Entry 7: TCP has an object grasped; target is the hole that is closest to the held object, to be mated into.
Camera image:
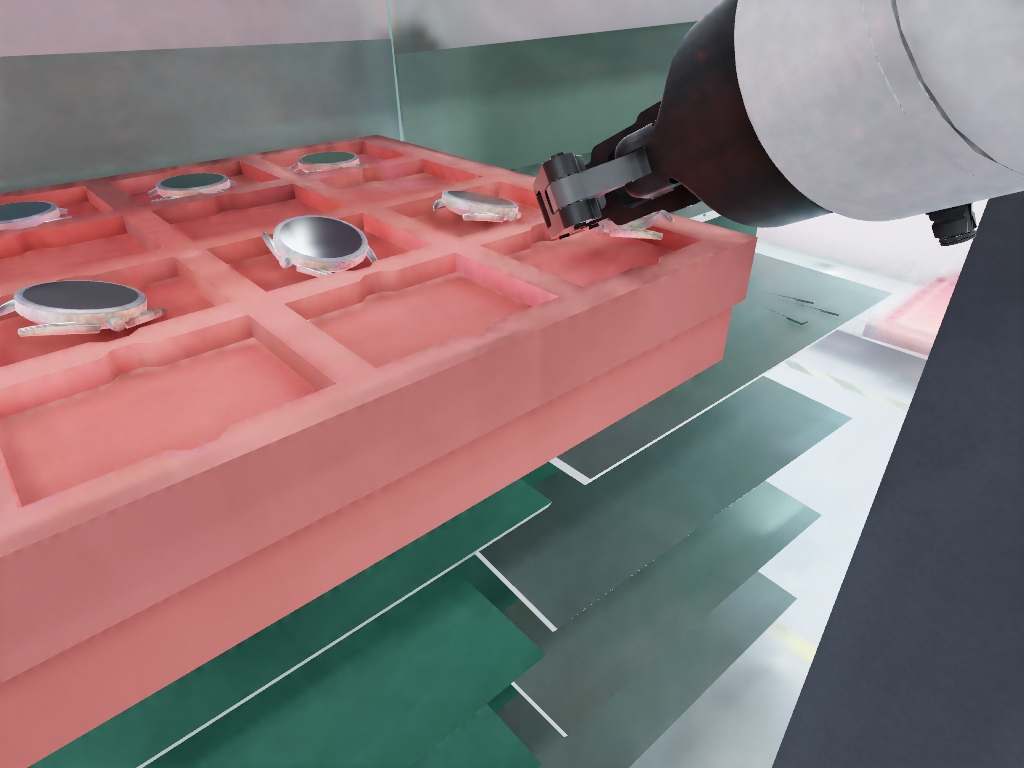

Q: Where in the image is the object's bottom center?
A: (612, 220)
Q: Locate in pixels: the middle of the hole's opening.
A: (591, 242)
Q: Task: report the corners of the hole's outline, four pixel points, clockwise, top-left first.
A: (473, 243), (592, 208), (710, 242), (590, 290)
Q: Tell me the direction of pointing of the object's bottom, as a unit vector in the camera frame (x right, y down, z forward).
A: [-0.04, 0.79, 0.61]
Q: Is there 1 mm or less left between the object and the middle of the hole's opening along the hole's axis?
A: No
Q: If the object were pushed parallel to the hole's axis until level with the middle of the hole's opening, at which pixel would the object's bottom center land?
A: (611, 238)
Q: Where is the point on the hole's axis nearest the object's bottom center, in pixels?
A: (592, 224)
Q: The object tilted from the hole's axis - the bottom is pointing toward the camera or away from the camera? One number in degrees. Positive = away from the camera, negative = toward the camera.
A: 6
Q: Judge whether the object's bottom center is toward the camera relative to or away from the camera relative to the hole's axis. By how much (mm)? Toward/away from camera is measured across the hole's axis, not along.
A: Away, 7.7 mm
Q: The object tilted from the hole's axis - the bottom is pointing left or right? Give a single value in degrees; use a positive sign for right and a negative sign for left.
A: -3
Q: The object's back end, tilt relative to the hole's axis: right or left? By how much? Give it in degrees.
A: Right, 3°
